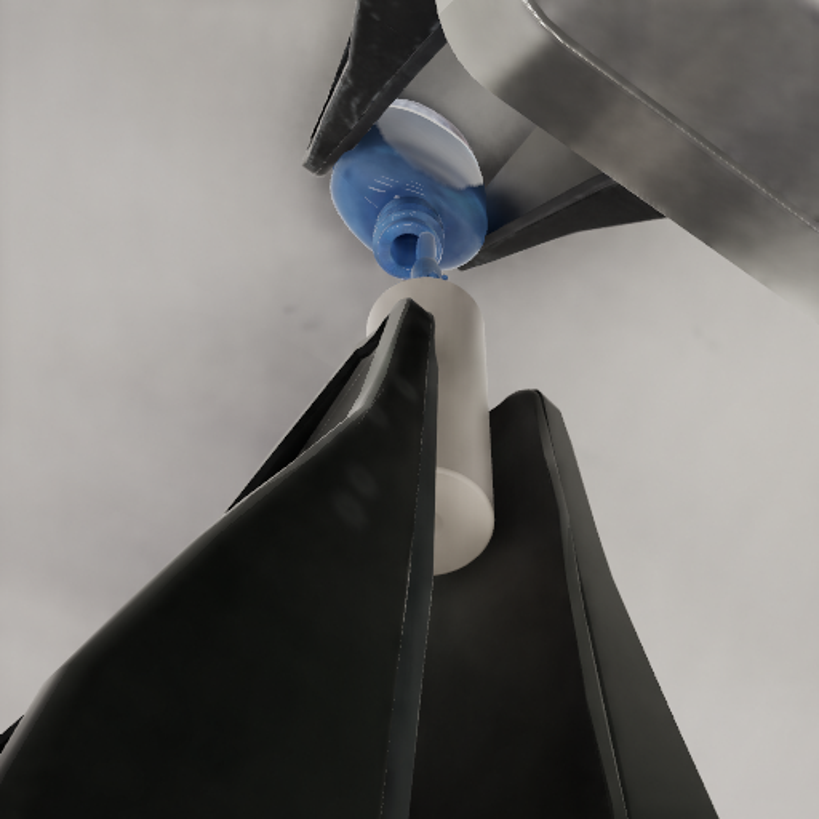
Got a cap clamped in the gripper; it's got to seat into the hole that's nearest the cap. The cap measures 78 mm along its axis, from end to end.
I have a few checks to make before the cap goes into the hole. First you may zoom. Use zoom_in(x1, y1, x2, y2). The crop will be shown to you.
zoom_in(330, 180, 500, 350)
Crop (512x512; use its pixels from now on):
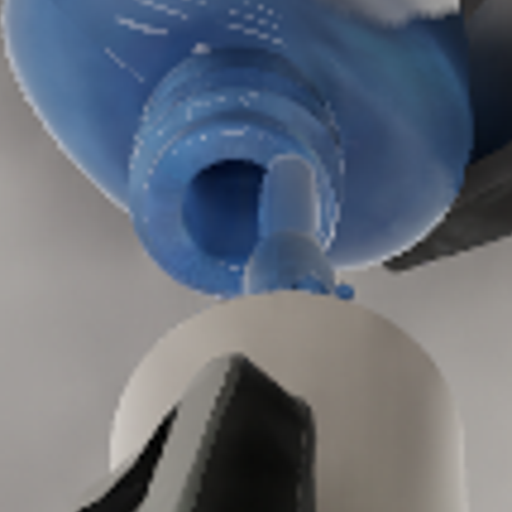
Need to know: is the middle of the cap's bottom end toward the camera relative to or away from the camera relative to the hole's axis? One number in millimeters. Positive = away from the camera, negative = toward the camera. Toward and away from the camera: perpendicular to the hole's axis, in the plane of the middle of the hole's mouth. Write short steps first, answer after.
Leading end at (289,165), hole at (235,211)
Gap along the axis ≈ 1.7 mm
Pushed straight in, it lands at (290,154)
Its miss has a component of 59.1 px toward the camera
Scale that way ≈ 16.24 px/mm
Offset = 59.1 / 16.24 = 3.6 mm
Answer: -3.6
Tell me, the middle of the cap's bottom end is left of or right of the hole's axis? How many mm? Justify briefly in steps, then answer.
Leading end at (289,165), hole at (235,211)
Gap along the axis ≈ 1.7 mm
Pushed straight in, it lands at (290,154)
Its miss has a component of 52.8 px right
Scale that way ≈ 17.24 px/mm
Offset = 52.8 / 17.24 = 3.1 mm
Answer: Right, 3.1 mm
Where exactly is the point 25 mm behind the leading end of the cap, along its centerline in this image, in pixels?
(288,362)
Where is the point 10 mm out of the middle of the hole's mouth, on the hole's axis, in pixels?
(232,285)
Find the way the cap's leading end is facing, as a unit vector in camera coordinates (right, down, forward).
[0.02, -0.54, 0.84]
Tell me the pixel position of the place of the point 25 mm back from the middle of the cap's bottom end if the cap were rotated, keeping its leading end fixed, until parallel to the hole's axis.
(287,363)
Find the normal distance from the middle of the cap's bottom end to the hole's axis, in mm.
4.8 mm
